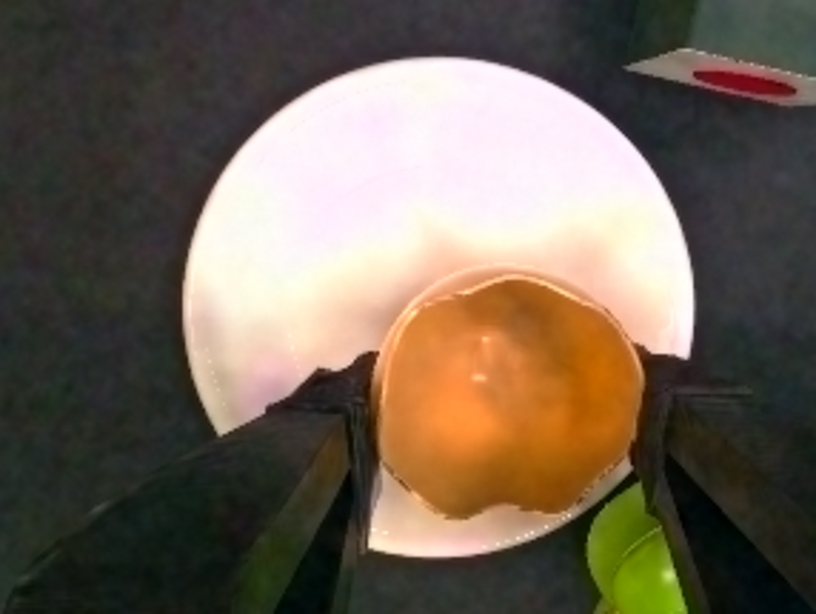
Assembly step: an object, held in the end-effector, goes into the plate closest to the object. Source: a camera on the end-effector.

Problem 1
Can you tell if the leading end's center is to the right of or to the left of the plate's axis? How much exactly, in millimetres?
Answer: right, 7 mm
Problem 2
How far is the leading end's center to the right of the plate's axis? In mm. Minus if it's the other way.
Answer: 7
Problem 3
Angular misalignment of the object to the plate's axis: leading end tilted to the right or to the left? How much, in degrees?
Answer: left, 4°
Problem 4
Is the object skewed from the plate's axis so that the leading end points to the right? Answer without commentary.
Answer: no
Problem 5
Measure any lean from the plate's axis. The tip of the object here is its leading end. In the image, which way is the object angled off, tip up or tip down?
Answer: Tip up
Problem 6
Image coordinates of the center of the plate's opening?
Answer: (441, 322)
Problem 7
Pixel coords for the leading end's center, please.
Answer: (481, 333)
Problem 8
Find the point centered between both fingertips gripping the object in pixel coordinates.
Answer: (501, 362)
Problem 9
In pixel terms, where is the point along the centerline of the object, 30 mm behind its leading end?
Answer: (511, 413)
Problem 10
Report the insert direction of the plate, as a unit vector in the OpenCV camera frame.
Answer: [-0.08, -0.19, 0.98]
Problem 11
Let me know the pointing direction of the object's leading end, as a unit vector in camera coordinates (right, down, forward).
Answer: [-0.16, -0.37, 0.92]
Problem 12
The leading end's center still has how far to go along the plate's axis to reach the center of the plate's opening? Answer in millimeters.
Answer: Can't tell exactly from nearly end-on: roughly 0 to 10 mm. A side view would settle it.
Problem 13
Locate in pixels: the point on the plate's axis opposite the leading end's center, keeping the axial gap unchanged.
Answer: (442, 329)
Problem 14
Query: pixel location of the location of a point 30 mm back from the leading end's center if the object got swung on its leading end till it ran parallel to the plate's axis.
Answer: (497, 379)
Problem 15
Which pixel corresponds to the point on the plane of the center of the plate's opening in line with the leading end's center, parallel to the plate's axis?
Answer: (478, 326)
